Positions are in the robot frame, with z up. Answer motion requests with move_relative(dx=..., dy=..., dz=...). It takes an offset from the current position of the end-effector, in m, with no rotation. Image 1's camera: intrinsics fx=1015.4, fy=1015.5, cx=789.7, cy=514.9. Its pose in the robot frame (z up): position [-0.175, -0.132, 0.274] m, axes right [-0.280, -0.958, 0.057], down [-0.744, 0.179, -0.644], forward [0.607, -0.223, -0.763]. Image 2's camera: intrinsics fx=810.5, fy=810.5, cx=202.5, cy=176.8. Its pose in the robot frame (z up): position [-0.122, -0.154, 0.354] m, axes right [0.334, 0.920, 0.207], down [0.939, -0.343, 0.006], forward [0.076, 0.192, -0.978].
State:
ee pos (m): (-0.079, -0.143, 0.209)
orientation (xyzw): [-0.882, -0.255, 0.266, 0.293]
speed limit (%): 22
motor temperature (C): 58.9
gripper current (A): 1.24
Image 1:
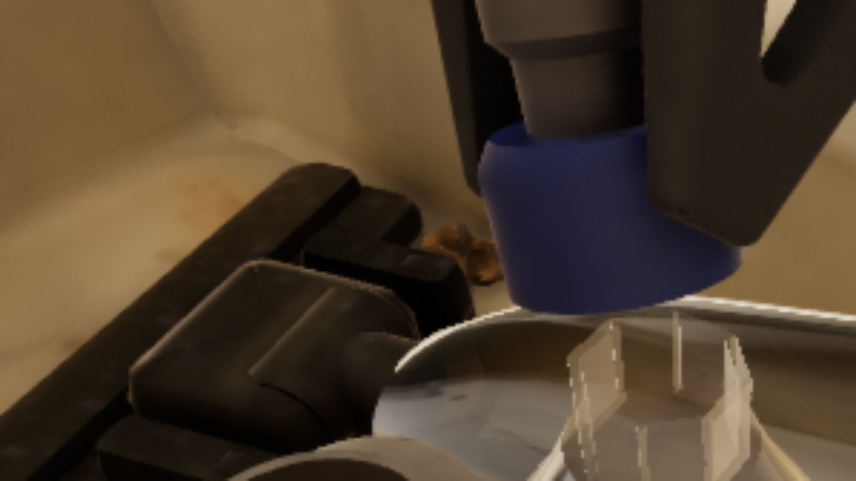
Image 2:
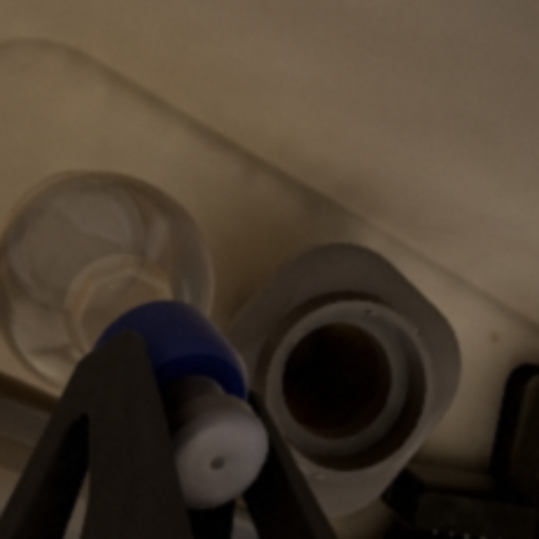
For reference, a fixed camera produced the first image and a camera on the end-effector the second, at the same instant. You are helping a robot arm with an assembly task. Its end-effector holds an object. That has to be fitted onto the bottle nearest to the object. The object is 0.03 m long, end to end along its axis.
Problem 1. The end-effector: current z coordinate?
0.209
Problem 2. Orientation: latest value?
[-0.882, -0.255, 0.266, 0.293]
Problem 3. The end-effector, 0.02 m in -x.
move_relative(dx=-0.020, dy=0.000, dz=0.000)
